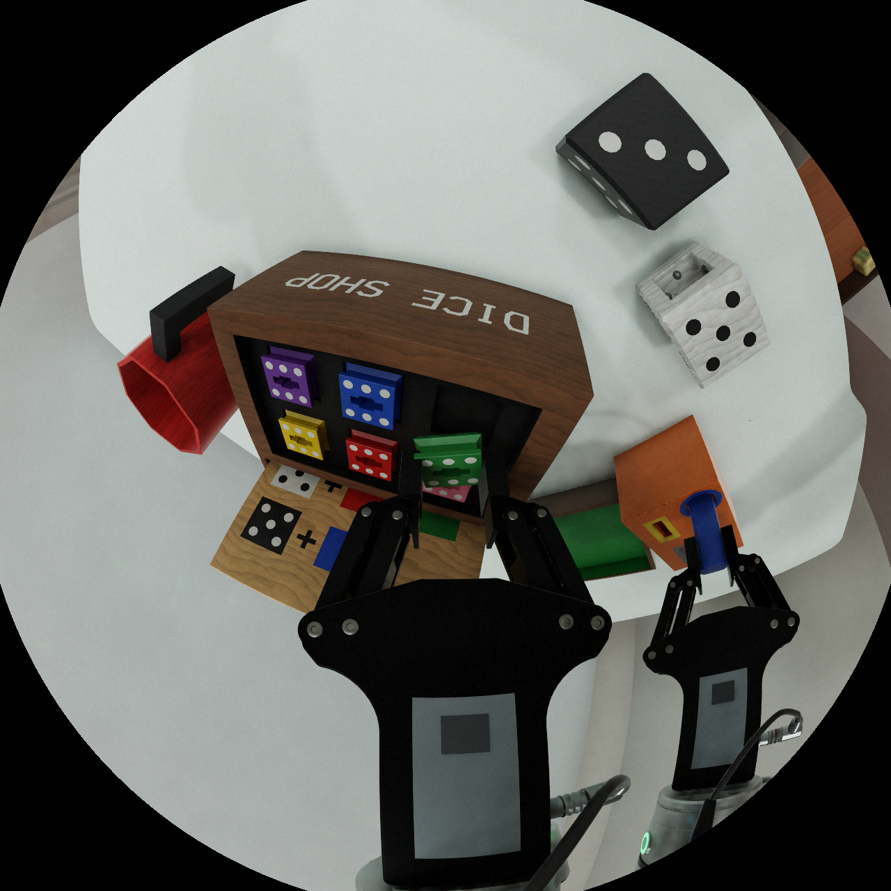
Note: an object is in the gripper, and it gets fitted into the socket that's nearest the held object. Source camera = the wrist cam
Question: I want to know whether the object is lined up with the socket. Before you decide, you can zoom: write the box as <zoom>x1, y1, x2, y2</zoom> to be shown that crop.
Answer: <zoom>380, 330, 540, 490</zoom>
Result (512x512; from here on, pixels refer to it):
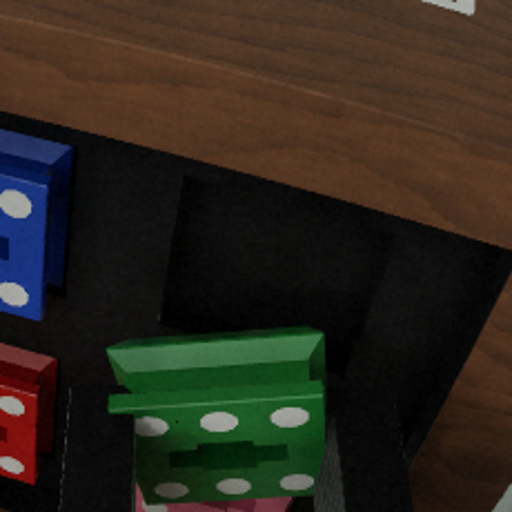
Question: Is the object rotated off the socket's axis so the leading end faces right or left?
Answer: Left
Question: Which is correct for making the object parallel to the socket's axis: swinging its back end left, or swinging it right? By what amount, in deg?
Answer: Left, 14 deg
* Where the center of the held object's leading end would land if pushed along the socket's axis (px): (246, 310)
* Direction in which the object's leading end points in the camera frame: [0.00, -0.83, 0.56]
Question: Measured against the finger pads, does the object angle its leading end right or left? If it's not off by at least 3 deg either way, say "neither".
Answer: neither
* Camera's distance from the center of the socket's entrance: 13.8 cm
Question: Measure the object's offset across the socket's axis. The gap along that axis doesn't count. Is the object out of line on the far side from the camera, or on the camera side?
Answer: On the far side from the camera, 6.5 mm.
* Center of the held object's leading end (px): (225, 382)
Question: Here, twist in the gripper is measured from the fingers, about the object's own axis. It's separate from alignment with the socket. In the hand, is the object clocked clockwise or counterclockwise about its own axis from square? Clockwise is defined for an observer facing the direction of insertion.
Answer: Counterclockwise
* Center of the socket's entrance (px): (269, 282)
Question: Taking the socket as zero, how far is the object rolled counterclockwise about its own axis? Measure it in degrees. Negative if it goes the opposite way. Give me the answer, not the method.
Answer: +15
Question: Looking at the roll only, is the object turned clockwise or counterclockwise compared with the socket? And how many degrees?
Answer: Counterclockwise, 15 deg
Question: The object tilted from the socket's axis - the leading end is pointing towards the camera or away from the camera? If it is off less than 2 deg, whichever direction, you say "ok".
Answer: Towards
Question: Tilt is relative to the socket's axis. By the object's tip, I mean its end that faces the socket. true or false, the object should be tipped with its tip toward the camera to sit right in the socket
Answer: false
